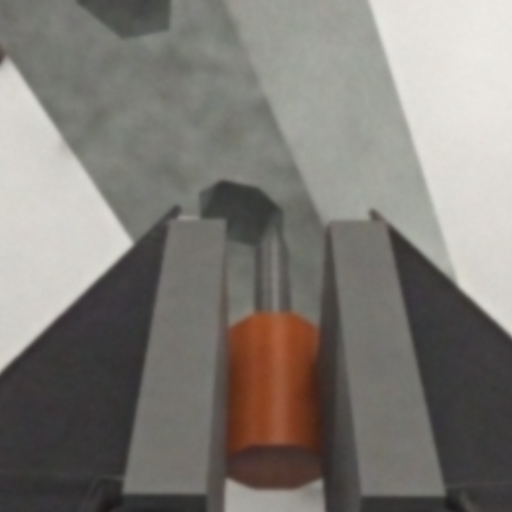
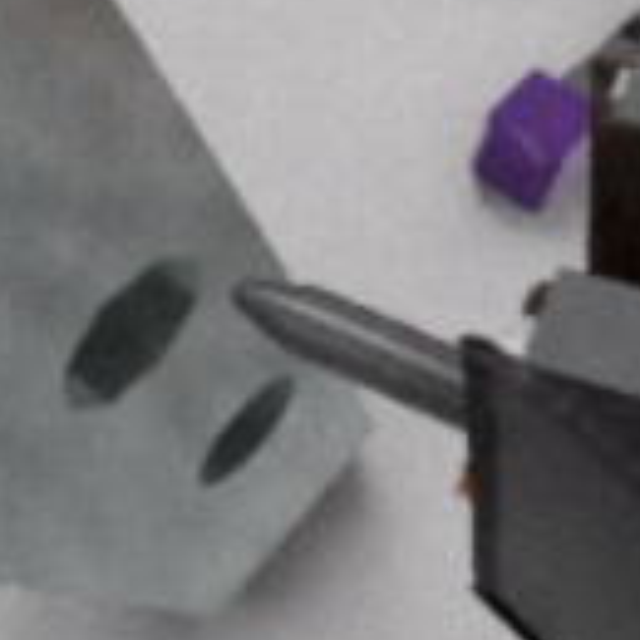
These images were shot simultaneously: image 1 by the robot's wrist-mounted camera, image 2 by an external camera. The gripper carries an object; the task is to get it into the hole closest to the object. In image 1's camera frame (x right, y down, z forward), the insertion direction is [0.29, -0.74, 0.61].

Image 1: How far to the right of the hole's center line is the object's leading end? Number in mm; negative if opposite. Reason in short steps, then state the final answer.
Leading end at (271, 227), hole at (241, 214)
Gap along the axis ≈ 4.2 mm
Pushed straight in, it lands at (279, 206)
Its miss has a component of 32.6 px to the right
Scale that way ≈ 6.73 px/mm
Offset = 32.6 / 6.73 = 4.8 mm
Answer: 4.8
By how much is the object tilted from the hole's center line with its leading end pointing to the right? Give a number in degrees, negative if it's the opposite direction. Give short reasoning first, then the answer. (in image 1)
Leading end at (271, 227)
30 mm back along its center line: (274, 414)
If it were straight, that would be at (202, 404)
The difference has a component of 69.8 px to the right
At about 8.3 px/mm, that's 69.8 / 8.3 = 8.4 mm
Its tail end leans asin(8.4 / 30) = 16° that way, so its leading end points to the left
Answer: -16
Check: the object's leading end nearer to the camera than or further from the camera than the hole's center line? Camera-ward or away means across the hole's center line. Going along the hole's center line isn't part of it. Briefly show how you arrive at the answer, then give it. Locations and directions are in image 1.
Image 1: leading end at (271, 227), hole at (241, 214)
Image 2: leading end at (236, 290), hole at (133, 335)
Let g be the gap along the axis, d the offset away from image 1's camera, and s the offset to the right in image 1
s ≈ 4.8 mm
In image 1 it looks -0.1 mm out along the axis: 0.77 g + 0.64 d - 0.02 s = -0.1
In image 2 it looks -6.9 mm across the axis (down is positive): 0.6 d - 0.8 s = -6.9
Solving: g = 4.2 mm, d = -5.1 mm
Answer: Nearer
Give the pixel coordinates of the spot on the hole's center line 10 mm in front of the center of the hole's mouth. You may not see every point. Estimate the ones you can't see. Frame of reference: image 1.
(220, 263)
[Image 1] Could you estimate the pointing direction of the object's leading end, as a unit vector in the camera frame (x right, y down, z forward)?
[0.00, -0.77, 0.64]
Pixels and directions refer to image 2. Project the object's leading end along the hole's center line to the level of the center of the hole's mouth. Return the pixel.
(192, 256)
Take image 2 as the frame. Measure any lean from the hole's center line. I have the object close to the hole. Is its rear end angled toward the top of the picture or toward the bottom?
Top
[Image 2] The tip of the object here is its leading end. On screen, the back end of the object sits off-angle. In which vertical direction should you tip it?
Down
